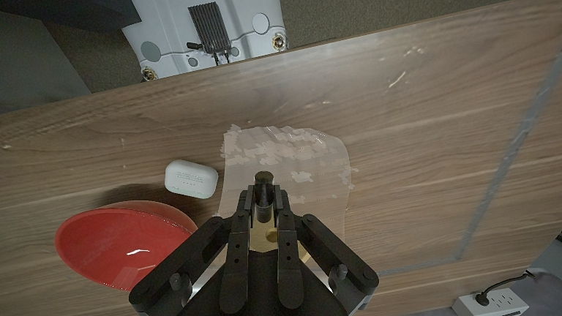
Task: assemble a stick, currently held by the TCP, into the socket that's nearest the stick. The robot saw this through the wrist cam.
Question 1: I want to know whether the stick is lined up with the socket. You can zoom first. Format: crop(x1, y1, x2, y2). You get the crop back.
crop(180, 160, 310, 290)
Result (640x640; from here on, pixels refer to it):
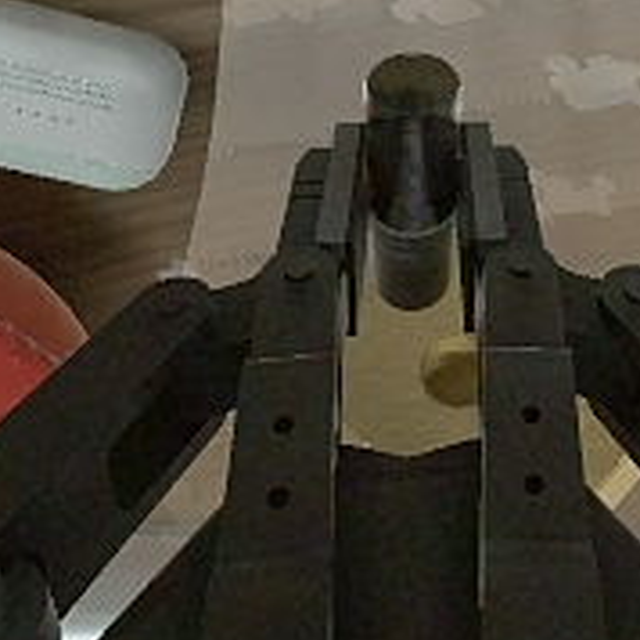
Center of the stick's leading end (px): x=412, y=278
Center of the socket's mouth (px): x=459, y=370
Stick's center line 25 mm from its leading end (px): x=412, y=208
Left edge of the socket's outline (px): x=419, y=369
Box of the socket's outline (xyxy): [419, 337, 499, 407]
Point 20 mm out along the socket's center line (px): x=463, y=314
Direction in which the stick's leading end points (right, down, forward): [-0.06, 0.80, 0.59]
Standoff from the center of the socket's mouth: 31.8 mm
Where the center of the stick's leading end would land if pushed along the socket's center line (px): x=409, y=370
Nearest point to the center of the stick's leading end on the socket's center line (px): x=466, y=278
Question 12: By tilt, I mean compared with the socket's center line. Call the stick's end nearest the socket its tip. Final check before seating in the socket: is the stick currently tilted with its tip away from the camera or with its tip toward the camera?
It is tilted with its tip 9° away from the camera.
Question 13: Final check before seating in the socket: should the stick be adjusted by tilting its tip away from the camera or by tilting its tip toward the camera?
It should be adjusted by tilting its tip 9° toward the camera.
